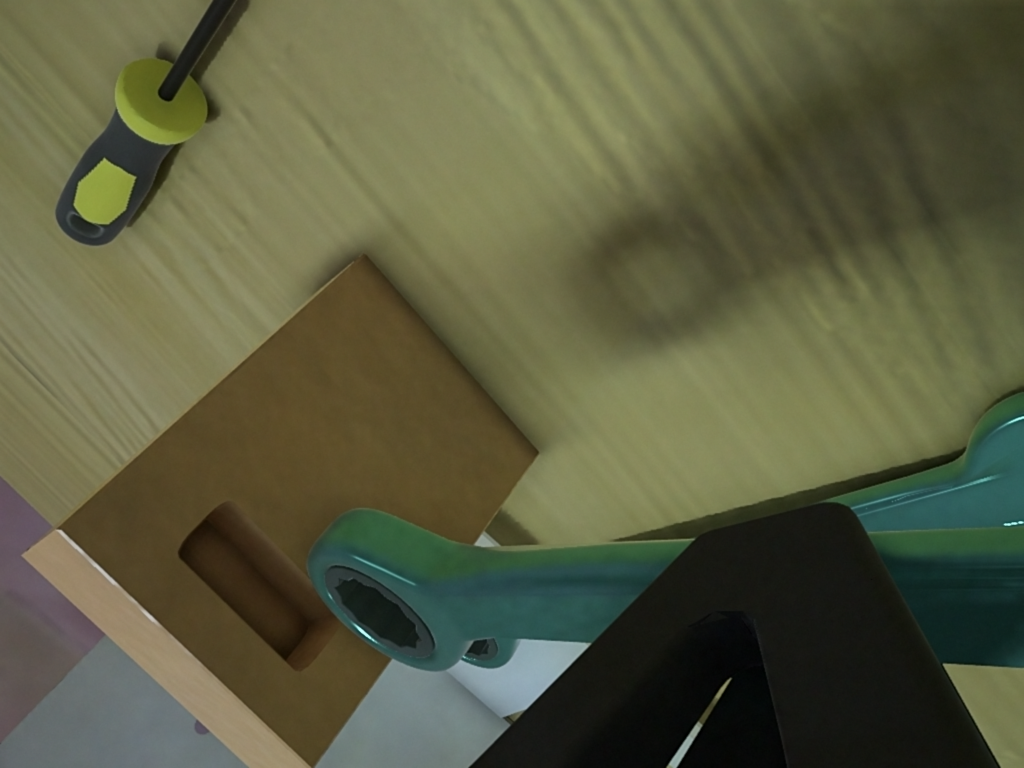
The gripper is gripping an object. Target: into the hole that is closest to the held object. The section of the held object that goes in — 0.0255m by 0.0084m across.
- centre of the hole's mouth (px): (264, 585)
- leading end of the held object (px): (346, 590)
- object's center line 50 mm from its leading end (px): (587, 593)
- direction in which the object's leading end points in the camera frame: [-0.65, 0.15, 0.74]
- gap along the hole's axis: 26 mm
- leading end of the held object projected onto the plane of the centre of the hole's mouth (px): (272, 611)
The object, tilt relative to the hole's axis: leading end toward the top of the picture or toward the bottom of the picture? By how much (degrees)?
up, 9°
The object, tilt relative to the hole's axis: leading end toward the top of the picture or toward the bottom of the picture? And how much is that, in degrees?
up, 9°
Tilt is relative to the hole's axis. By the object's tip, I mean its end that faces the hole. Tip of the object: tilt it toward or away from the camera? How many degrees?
Away, 2°
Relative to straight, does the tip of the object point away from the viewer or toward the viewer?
toward
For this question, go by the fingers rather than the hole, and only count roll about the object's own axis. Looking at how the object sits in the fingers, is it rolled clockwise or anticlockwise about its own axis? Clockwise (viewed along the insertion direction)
anticlockwise
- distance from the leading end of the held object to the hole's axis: 5 mm
